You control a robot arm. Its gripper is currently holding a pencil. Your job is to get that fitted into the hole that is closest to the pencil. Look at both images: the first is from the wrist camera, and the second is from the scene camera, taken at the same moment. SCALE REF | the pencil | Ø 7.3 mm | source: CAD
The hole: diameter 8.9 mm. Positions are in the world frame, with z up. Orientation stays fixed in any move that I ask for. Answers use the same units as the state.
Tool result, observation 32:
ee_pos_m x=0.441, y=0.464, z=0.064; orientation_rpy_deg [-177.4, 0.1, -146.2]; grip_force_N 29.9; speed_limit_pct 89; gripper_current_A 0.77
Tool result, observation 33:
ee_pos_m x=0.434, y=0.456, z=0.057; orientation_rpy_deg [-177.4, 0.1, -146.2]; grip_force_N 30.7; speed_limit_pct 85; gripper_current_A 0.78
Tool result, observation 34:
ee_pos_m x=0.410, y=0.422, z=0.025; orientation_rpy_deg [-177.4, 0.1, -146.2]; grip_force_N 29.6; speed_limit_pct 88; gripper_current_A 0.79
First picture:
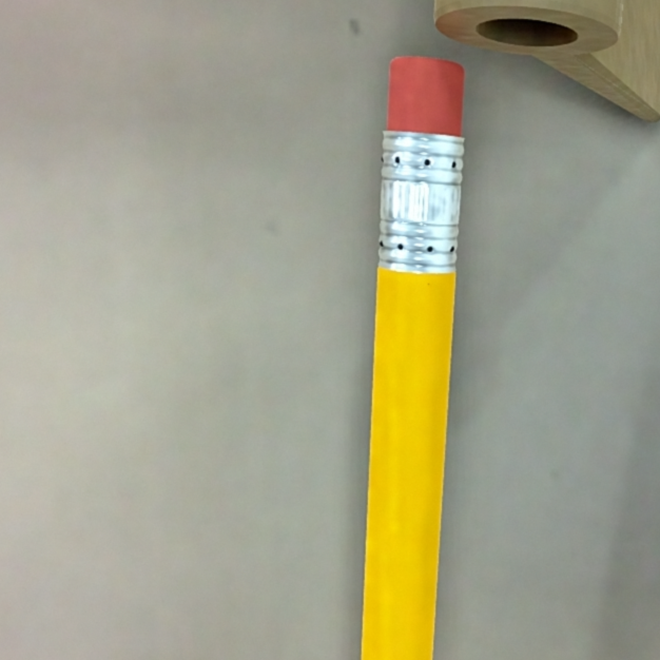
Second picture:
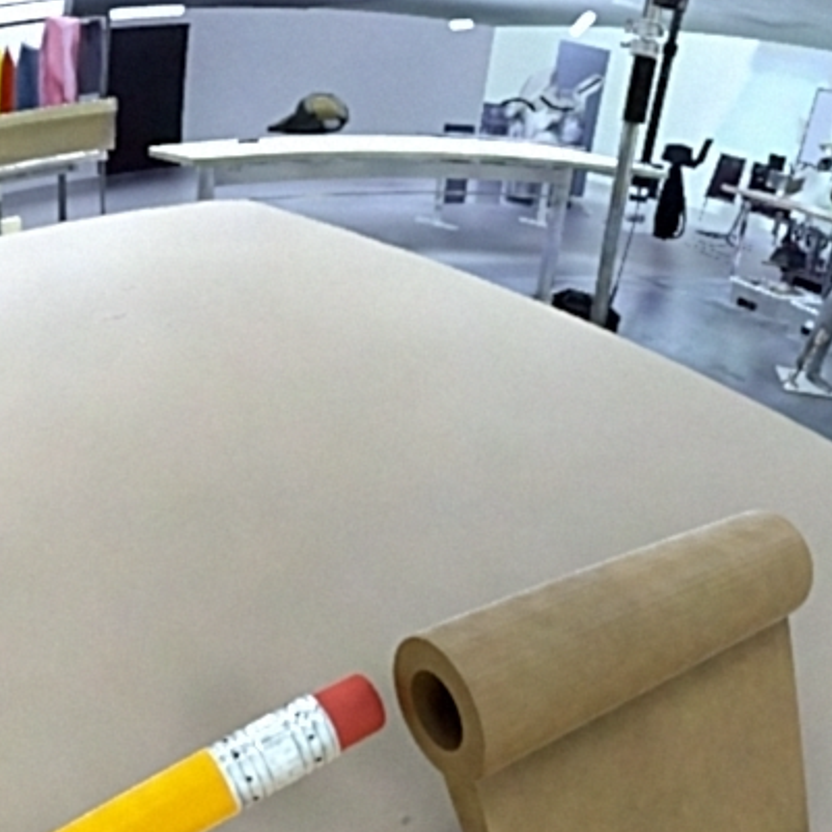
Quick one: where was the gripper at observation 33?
x=0.434, y=0.456, z=0.057
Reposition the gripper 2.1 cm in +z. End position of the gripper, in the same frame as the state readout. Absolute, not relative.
x=0.410, y=0.422, z=0.046
